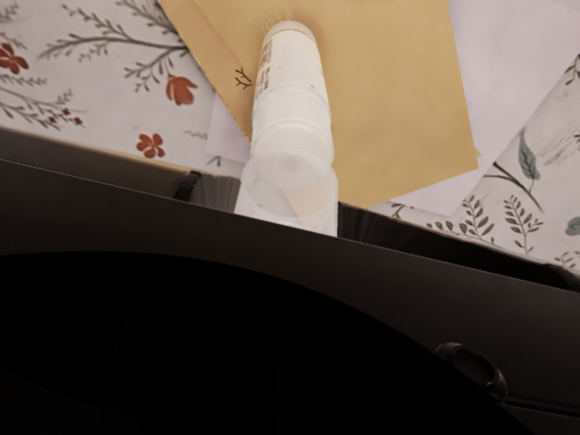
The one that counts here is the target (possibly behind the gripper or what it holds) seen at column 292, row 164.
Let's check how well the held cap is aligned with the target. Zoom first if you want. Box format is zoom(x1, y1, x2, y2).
zoom(210, 100, 360, 250)
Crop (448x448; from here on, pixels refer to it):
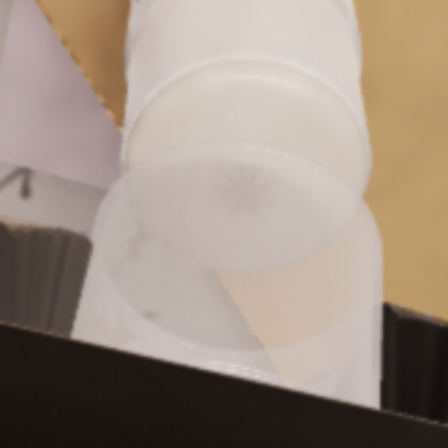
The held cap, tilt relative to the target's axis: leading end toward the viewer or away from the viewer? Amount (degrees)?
toward, 4°
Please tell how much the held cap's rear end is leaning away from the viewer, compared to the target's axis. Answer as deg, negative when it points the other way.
+4
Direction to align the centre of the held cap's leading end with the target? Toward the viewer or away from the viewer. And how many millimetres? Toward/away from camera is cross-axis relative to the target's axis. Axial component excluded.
toward, 4 mm
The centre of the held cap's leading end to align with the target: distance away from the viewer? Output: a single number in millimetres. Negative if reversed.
-4
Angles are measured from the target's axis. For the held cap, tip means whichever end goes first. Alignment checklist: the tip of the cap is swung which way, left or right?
right
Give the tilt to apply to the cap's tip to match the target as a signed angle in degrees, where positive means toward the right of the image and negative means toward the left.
-5°
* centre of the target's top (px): [246, 192]
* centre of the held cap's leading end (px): [236, 256]
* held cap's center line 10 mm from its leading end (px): [227, 335]
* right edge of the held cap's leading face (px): [382, 262]
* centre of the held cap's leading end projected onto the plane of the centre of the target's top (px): [236, 225]
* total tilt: 7°
